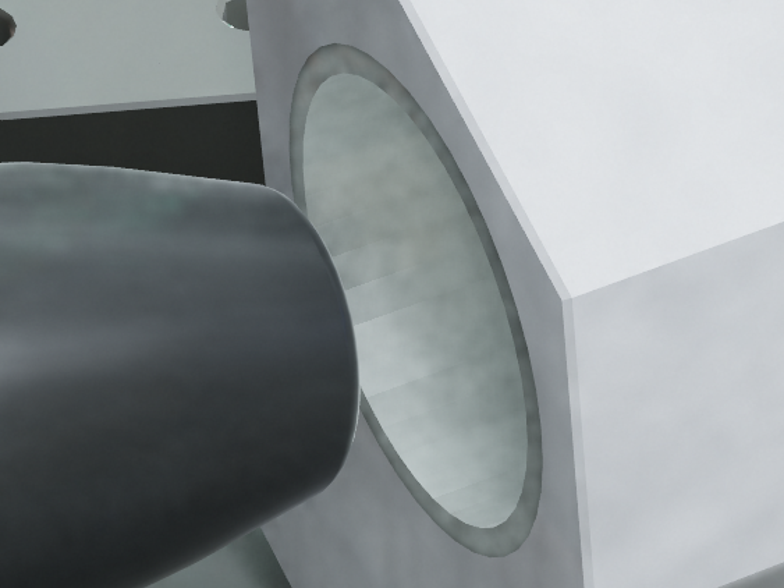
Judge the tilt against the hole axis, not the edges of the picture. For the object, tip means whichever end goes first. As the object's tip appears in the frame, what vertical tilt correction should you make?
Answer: Tip tilted up
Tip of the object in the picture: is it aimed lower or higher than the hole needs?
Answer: lower
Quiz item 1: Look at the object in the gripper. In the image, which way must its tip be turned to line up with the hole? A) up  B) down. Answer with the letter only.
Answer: A
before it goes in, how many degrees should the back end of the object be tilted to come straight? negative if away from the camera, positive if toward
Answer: -5°
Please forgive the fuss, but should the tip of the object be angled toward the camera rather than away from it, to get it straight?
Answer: Yes
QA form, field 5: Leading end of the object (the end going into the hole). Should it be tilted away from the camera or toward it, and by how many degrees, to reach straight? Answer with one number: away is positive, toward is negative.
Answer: -5°
